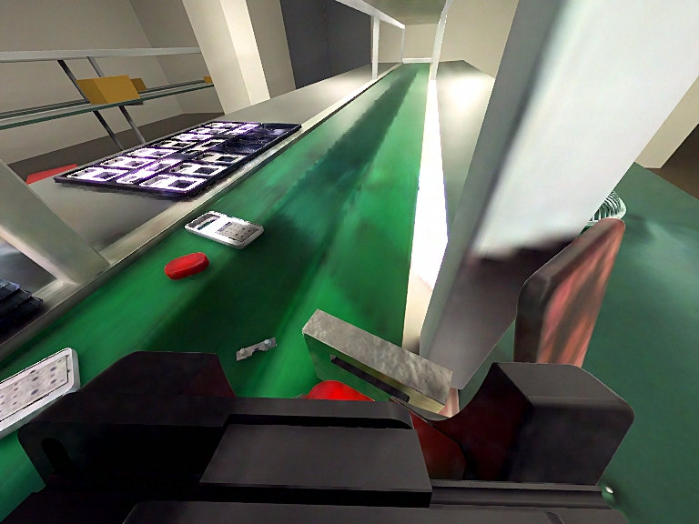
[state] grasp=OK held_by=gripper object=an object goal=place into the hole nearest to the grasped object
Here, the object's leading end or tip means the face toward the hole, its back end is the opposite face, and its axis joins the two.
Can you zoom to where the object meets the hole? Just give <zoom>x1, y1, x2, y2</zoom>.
<zoom>300, 290, 460, 450</zoom>
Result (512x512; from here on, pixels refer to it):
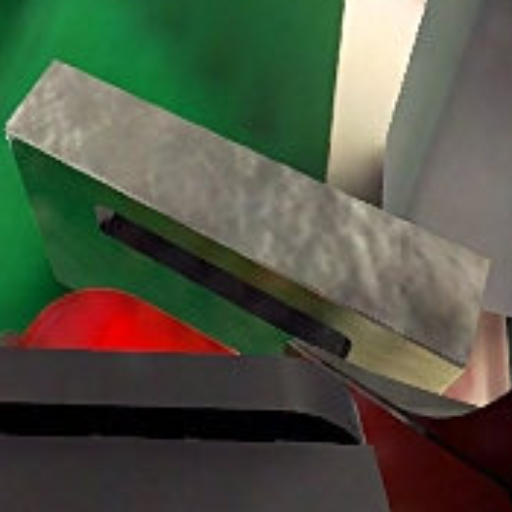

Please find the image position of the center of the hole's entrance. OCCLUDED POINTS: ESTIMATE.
x=214, y=279

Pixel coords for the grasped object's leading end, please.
x=188, y=337

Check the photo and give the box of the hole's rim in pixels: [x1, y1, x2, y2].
[94, 208, 349, 360]

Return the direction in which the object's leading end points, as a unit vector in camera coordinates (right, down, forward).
[0.45, -0.47, 0.76]

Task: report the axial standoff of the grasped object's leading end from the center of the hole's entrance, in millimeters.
12 mm

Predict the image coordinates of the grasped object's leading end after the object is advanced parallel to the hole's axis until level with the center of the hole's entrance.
x=215, y=279

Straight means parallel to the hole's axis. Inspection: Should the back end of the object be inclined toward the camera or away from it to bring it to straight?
The back end should be inclined 12° away from the camera.

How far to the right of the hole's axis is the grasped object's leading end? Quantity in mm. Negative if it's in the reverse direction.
0

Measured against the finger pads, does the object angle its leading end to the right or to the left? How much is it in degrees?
Hard to tell from this view: probably between 0° and 48° right. I'd look again from closer, or from another side.

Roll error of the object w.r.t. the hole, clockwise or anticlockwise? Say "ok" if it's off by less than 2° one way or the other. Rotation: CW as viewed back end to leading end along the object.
ok

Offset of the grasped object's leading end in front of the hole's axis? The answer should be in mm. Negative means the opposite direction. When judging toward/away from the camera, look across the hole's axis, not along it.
0

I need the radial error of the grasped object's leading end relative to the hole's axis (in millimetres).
0 mm
